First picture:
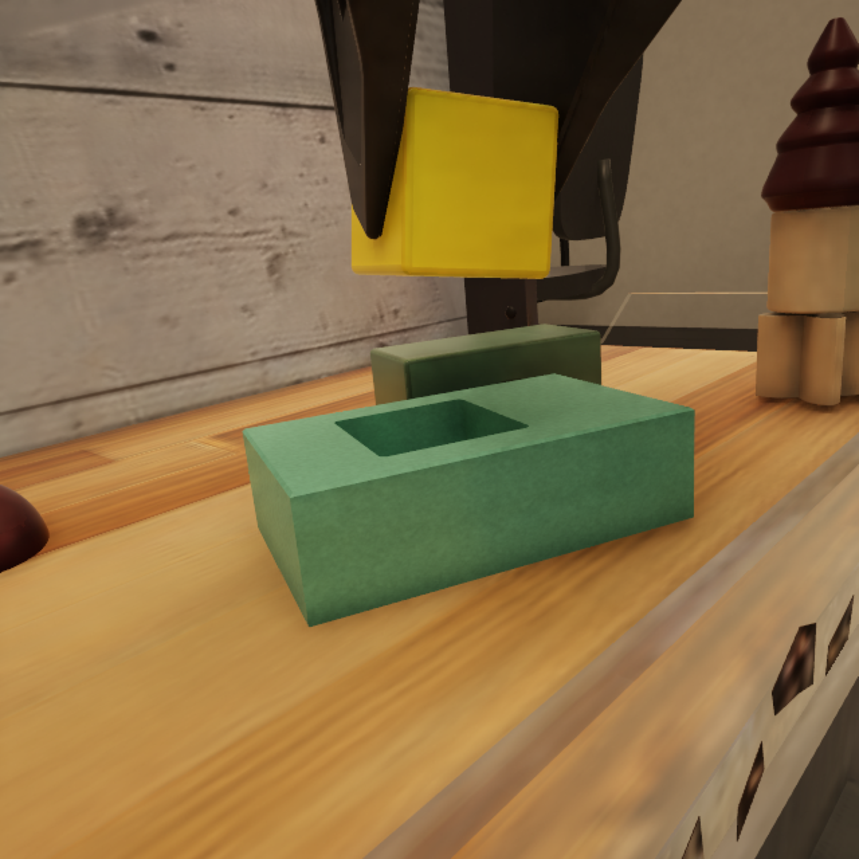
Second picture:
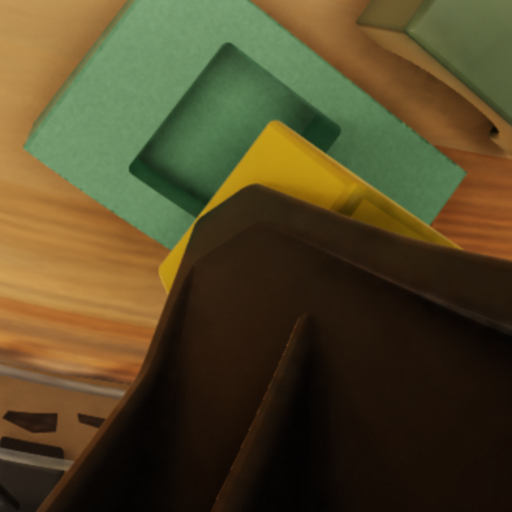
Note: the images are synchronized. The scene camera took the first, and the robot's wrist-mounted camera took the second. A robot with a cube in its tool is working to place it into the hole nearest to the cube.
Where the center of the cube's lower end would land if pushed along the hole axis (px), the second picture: x=241, y=183

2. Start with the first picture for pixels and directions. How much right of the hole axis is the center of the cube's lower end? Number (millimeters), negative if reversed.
6.3

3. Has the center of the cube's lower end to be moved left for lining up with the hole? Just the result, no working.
Yes
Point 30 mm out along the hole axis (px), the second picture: x=277, y=198

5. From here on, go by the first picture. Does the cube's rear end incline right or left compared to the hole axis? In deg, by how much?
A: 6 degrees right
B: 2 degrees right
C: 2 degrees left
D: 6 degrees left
A

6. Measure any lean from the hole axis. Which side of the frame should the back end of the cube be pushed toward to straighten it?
Left
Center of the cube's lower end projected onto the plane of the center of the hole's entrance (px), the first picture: x=457, y=424
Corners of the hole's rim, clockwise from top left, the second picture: x=226, y=39, x=343, y=129, x=249, y=252, x=125, y=170
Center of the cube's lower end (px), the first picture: x=445, y=276
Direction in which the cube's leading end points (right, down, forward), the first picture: [-0.02, 0.98, 0.21]
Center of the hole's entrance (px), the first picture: x=426, y=424
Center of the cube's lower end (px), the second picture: x=280, y=236
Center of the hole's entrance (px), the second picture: x=237, y=150
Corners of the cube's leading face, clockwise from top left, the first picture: x=349, y=274, x=404, y=275, x=552, y=279, x=476, y=277

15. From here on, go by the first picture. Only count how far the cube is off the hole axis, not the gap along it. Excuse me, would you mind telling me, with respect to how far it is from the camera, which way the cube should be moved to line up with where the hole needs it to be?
Farther from the camera

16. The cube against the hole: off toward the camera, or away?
toward the camera

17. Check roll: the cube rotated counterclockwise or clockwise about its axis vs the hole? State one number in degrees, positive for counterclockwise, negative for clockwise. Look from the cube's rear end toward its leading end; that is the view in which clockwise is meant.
1
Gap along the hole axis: 29.3 mm
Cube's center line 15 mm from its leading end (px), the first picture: x=447, y=194

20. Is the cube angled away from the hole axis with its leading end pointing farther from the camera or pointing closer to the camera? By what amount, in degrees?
3 degrees closer

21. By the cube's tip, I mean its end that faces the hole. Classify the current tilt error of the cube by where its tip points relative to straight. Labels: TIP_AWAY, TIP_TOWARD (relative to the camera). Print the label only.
TIP_TOWARD

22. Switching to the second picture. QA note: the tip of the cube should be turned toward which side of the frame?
Right

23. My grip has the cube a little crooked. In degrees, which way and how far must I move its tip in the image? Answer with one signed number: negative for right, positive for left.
-6°

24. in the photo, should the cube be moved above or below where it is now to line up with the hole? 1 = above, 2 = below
1

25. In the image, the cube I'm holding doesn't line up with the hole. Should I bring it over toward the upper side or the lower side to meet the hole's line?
upper
